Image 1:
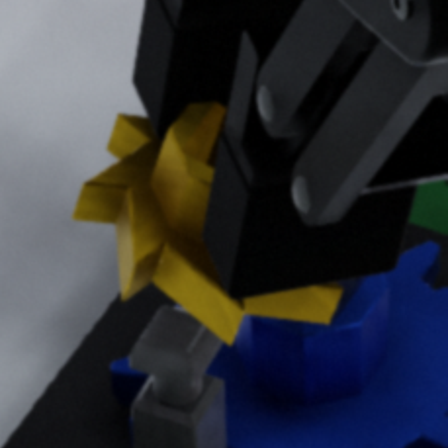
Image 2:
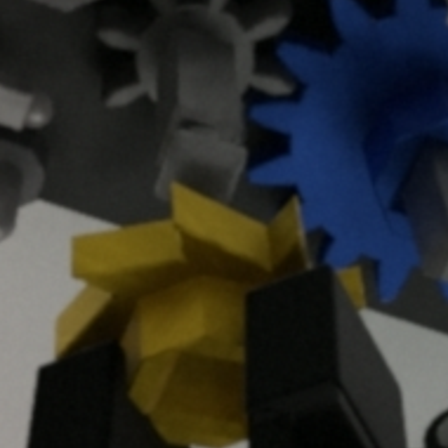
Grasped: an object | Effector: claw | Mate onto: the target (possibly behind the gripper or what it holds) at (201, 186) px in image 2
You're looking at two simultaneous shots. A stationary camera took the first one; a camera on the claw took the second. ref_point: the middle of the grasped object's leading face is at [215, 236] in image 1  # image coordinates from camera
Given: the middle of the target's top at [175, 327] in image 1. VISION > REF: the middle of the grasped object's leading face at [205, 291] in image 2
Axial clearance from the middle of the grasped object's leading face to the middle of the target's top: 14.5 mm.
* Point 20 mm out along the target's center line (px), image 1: [169, 197]
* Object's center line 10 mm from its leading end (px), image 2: [209, 365]
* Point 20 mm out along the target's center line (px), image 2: [205, 279]
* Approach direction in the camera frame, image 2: [-0.01, -0.49, 0.87]
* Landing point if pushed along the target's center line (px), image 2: [202, 224]
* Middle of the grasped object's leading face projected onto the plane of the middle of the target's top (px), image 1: [217, 330]
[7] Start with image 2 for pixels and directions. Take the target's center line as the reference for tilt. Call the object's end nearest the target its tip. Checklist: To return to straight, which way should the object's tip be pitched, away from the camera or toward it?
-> The tip should be pitched 16° away from the camera.
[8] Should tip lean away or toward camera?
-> away
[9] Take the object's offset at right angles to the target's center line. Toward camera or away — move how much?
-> 4.7 mm toward the camera.
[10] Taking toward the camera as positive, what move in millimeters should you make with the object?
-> 4.7 mm
